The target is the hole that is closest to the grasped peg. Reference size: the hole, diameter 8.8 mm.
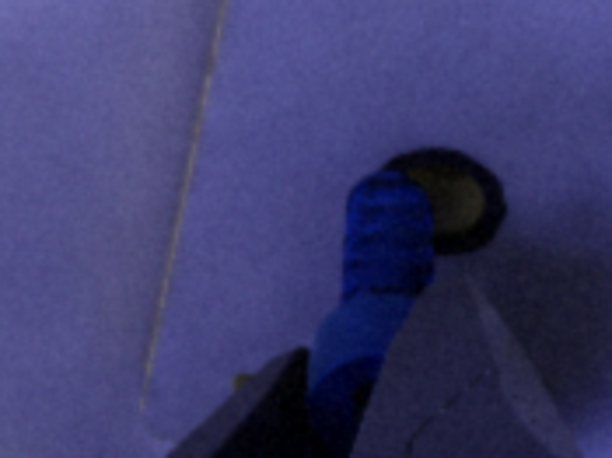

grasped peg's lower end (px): (389, 207)
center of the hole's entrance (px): (438, 202)
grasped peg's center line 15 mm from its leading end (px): (387, 309)
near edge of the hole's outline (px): (444, 165)
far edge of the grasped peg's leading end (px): (384, 242)
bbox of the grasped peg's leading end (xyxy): [345, 171, 433, 242]
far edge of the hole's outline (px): (433, 238)
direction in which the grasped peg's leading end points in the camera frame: [0.04, -0.46, 0.89]
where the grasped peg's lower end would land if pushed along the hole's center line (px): (393, 185)

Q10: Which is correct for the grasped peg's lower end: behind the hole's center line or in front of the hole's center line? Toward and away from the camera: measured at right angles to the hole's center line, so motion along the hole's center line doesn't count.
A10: in front

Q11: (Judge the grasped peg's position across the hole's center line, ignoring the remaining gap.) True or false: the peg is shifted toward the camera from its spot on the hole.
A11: True

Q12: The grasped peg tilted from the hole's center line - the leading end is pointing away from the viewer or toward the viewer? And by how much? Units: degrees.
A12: 2° away

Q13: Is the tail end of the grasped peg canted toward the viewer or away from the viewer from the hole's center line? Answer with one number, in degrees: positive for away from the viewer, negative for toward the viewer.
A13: -2
